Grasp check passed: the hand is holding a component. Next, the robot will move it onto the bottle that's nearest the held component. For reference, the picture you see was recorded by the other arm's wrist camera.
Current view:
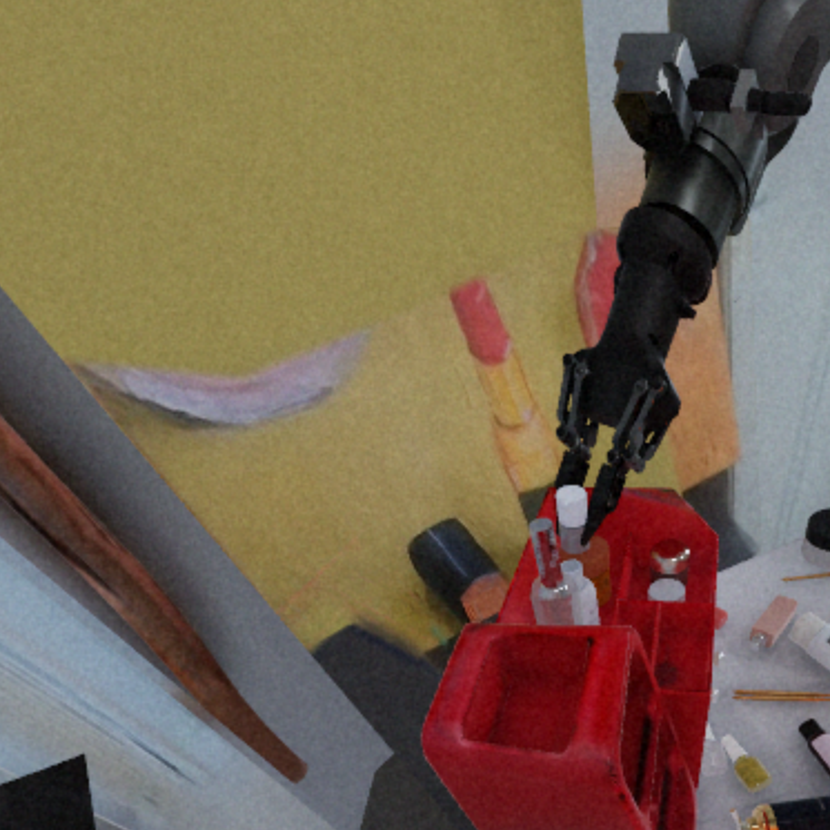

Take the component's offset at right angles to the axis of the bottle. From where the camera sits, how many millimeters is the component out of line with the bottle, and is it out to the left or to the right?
7 mm, to the right
